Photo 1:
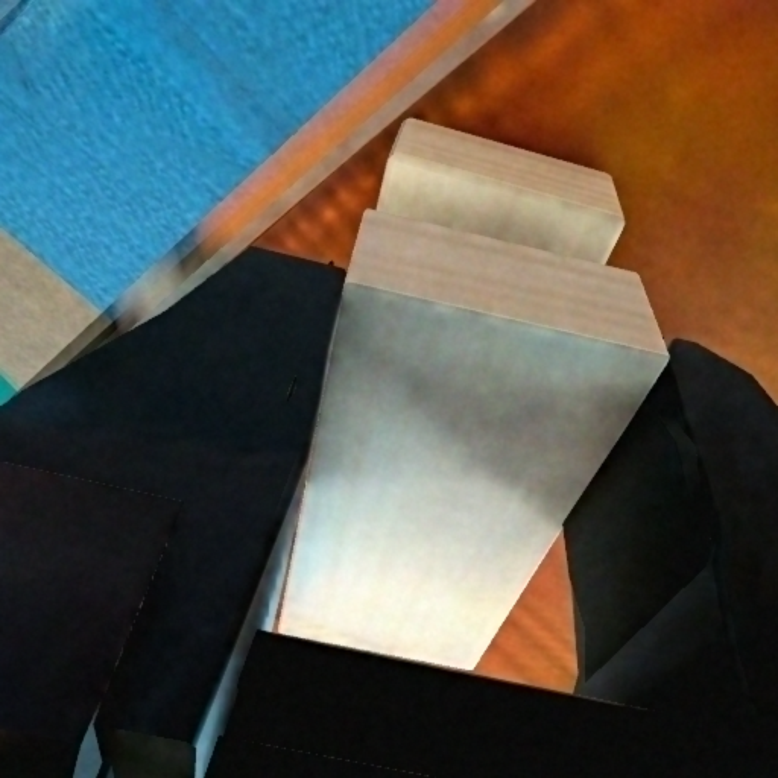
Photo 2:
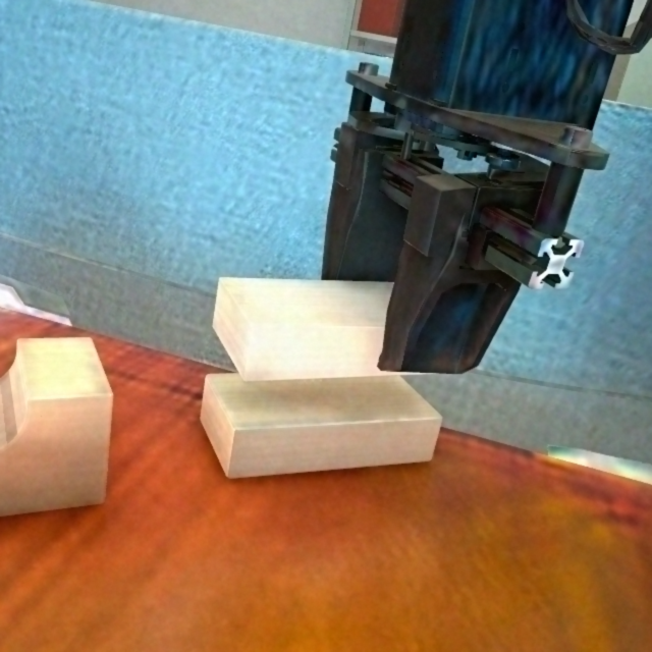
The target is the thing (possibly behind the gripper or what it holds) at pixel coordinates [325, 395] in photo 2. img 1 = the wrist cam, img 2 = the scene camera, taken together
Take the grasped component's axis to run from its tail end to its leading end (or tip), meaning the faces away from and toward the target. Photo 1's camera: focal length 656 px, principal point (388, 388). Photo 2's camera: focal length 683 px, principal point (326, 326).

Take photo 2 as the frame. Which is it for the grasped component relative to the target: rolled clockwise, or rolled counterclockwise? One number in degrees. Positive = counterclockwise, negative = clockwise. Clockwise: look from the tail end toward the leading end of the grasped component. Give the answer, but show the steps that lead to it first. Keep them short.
Across its leading end, its midline runs from (226, 352) to (428, 348)
Matched to the target, that would run from (226, 351) to (428, 348)
So it's rolled about 1° counterclockwise
=> 1
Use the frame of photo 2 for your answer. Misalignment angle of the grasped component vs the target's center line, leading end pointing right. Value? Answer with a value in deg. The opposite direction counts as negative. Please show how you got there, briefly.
Leading end at (334, 350)
10 mm back along its center line: (342, 316)
If it were straight, that would be at (341, 316)
The difference has a component of 0.7 px right
At about 3.77 px/mm, that's 0.7 / 3.77 = 0.2 mm
Its tail end leans asin(0.2 / 10) = 1° that way, so its leading end points left
=> -1
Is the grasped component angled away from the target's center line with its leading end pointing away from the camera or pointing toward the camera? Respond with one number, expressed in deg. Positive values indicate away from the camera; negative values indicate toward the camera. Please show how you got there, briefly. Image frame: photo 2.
If it were straight, the grasped component would be seen about 67° from end-on
It's seen about 64° from end-on
Its tail end leans 67 - 64 = 3° toward the camera, so its leading end points away from the camera
=> 3
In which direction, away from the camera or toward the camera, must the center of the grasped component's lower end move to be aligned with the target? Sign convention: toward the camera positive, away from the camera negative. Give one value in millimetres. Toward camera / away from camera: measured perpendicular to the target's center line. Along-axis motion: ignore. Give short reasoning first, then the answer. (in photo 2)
Photo 2: leading end at (334, 350), target at (325, 395)
Photo 1: leading end at (431, 441), target at (440, 378)
Let g be the gap along the axis, d the offset away from photo 2's camera, and s the offset to the right in photo 2
s ≈ 0.0 mm
In photo 2 it looks 12.4 mm out along the axis: 0.9 g + 0.45 d = 12.4
In photo 1 it looks 8.5 mm out along the axis: 0.62 g - 0.48 d - 0.62 s = 8.5
Solving: g = 13.8 mm, d = 0.1 mm
=> 0.1
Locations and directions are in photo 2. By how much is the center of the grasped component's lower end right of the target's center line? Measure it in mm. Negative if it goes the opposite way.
0.0
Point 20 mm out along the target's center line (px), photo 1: (427, 476)
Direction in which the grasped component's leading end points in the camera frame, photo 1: [0.09, -0.65, 0.76]
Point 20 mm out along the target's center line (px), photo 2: (338, 329)
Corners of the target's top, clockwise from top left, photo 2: (203, 372), (394, 368), (446, 417), (234, 429)
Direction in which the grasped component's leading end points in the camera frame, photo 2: [-0.19, 0.89, 0.40]
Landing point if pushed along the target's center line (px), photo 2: (325, 394)
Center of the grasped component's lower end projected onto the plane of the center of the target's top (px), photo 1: (440, 377)
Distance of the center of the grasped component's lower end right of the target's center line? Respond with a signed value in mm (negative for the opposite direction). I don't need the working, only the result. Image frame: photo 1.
-0.1
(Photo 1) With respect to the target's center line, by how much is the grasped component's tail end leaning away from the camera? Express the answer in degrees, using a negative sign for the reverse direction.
1
